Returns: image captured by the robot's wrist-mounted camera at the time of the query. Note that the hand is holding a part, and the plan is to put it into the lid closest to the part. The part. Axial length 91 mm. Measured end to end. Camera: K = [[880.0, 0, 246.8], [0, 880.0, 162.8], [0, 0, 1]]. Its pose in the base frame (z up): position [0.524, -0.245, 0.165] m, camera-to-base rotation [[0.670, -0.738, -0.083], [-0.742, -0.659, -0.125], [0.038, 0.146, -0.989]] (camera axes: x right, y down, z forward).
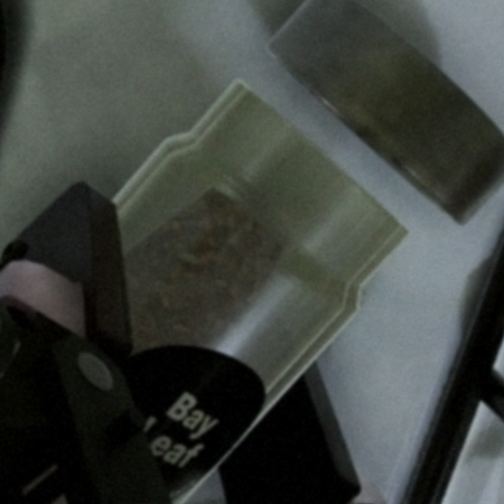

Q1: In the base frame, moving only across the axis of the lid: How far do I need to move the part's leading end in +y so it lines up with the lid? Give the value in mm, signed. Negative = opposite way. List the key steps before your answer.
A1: Move right ≈ 2.6 mm, along [0.00, -0.98, 0.19]
Move away from the camera ≈ 0.9 mm, along [0.01, -0.19, -0.98]
y: 2.6 × -0.98 + 0.9 × -0.19 = -2.7 mm
So: -2.7

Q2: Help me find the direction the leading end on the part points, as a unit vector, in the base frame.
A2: [1.00, 0.01, -0.01]

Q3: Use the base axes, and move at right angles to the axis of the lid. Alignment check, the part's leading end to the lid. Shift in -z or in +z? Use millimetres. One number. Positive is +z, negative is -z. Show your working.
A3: Move right ≈ 2.6 mm, along [0.00, -0.98, 0.19]
Move away from the camera ≈ 0.9 mm, along [0.01, -0.19, -0.98]
z: 2.6 × 0.19 + 0.9 × -0.98 = -0.4 mm
So: -0.4

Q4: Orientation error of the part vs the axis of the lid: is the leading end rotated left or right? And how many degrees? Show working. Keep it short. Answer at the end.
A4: Leading end at (324, 154)
50 mm back along its center line: (127, 375)
If it were straight, that would be at (124, 371)
The difference has a component of 4.7 px right
At about 5.92 px/mm, that's 4.7 / 5.92 = 0.8 mm
Its back end leans asin(0.8 / 50) = 1° that way, so its leading end points left
So: Left, 1 degree
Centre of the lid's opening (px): (361, 136)
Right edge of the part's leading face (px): (412, 231)
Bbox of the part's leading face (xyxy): [237, 77, 412, 231]
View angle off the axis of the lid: 89 degrees
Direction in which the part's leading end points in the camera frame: [0.66, -0.75, -0.08]
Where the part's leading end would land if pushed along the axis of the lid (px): (349, 126)
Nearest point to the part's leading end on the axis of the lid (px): (336, 164)
